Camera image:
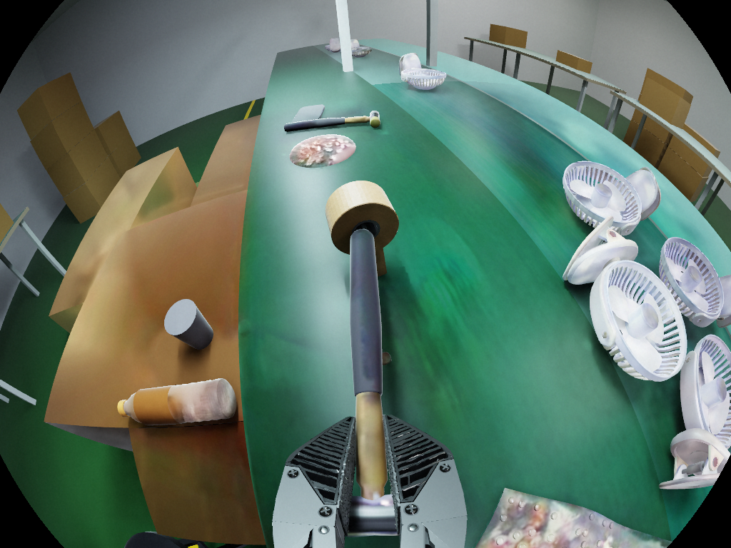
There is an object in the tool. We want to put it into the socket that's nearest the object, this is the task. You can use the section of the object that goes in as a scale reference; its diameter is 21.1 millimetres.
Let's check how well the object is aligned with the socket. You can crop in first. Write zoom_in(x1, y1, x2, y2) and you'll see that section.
zoom_in(320, 210, 420, 310)
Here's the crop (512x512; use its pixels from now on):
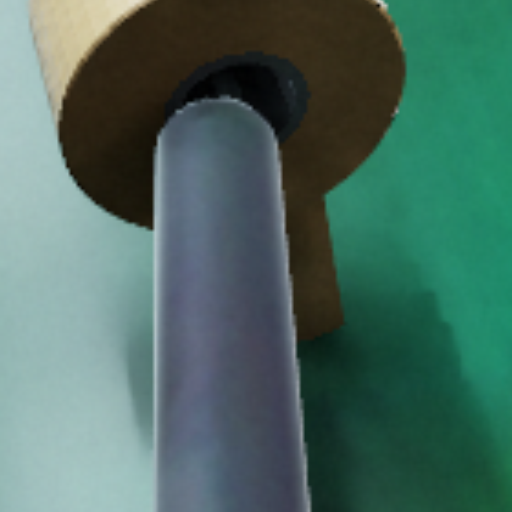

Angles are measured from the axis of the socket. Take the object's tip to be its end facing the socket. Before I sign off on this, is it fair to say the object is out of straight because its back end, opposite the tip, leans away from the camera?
No

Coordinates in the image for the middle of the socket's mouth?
(236, 110)

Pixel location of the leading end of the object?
(216, 136)

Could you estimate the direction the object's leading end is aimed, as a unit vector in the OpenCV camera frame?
[-0.03, -0.72, 0.70]

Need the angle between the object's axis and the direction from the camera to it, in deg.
38

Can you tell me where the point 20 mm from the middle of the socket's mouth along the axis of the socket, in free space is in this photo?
(266, 187)

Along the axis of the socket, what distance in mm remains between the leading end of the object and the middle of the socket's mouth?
5.1 mm

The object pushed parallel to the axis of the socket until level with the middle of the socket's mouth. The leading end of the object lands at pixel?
(209, 117)

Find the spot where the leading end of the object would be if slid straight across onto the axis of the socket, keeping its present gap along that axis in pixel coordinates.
(244, 129)

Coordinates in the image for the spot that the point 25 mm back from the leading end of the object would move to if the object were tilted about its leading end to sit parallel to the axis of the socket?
(252, 236)
